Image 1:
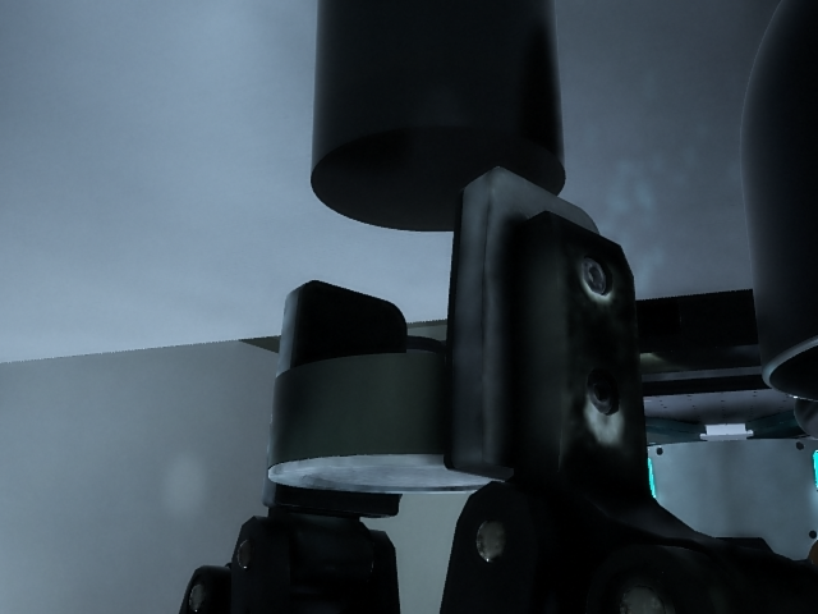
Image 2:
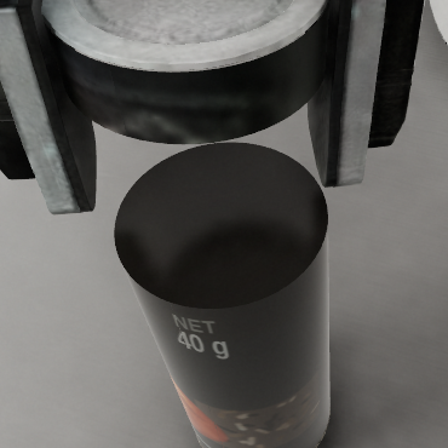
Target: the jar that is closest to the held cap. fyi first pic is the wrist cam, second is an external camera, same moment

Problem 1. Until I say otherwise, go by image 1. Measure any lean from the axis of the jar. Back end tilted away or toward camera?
toward
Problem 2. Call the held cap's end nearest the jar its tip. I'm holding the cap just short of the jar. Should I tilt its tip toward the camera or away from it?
Toward the camera.
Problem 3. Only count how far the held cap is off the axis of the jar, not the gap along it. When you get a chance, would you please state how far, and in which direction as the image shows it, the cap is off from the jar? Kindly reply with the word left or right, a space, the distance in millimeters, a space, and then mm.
left 3.3 mm
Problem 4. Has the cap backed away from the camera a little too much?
No
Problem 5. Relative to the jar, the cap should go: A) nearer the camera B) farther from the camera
B
